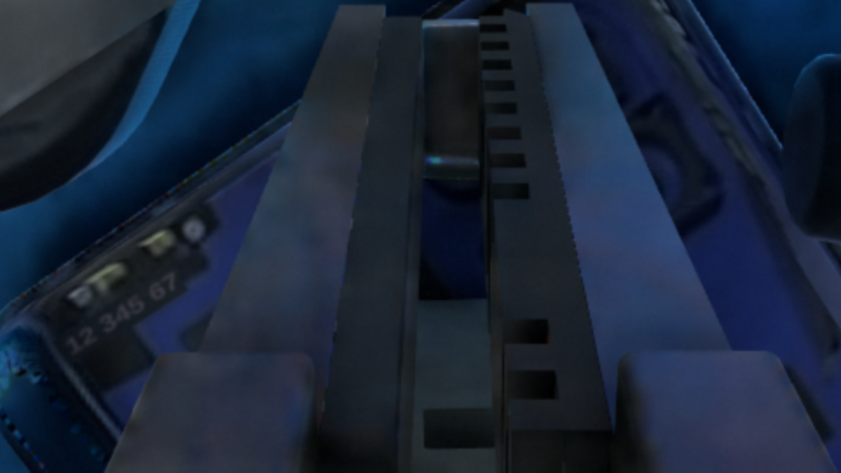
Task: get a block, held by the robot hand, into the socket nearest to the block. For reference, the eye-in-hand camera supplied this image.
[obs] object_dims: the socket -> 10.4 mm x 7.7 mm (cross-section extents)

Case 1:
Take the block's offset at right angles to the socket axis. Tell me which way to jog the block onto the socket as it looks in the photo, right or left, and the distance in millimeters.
Right, 2.0 millimeters
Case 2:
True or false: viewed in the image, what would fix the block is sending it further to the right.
True
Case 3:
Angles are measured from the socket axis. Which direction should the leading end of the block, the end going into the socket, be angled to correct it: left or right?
right
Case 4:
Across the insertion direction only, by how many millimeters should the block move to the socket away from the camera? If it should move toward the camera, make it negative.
-3.7 mm
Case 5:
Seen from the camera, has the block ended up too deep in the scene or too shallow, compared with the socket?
Too deep
